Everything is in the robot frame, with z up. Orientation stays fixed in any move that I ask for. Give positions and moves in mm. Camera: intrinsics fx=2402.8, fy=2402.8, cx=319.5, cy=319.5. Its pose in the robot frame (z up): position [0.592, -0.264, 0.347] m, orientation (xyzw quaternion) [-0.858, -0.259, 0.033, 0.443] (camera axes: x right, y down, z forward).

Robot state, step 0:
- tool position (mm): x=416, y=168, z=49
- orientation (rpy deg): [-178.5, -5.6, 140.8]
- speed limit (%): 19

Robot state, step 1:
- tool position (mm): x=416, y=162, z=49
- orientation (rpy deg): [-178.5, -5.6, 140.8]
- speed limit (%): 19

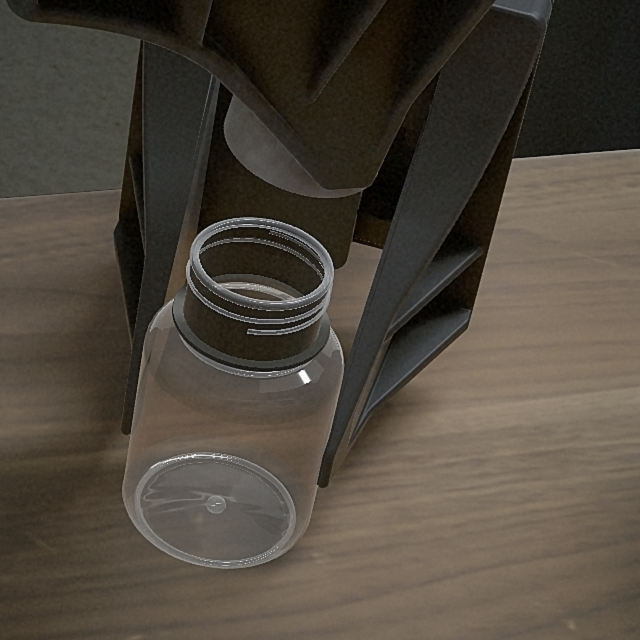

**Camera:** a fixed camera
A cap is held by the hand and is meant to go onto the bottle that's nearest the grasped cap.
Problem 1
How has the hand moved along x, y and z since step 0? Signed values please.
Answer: x=0, y=-6, z=0
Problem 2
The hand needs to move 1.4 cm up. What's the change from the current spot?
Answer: x=0, y=0, z=14
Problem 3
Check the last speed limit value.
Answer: 19%
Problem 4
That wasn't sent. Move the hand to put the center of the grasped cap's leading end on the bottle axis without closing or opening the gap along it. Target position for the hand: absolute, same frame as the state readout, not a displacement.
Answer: x=422, y=138, z=49
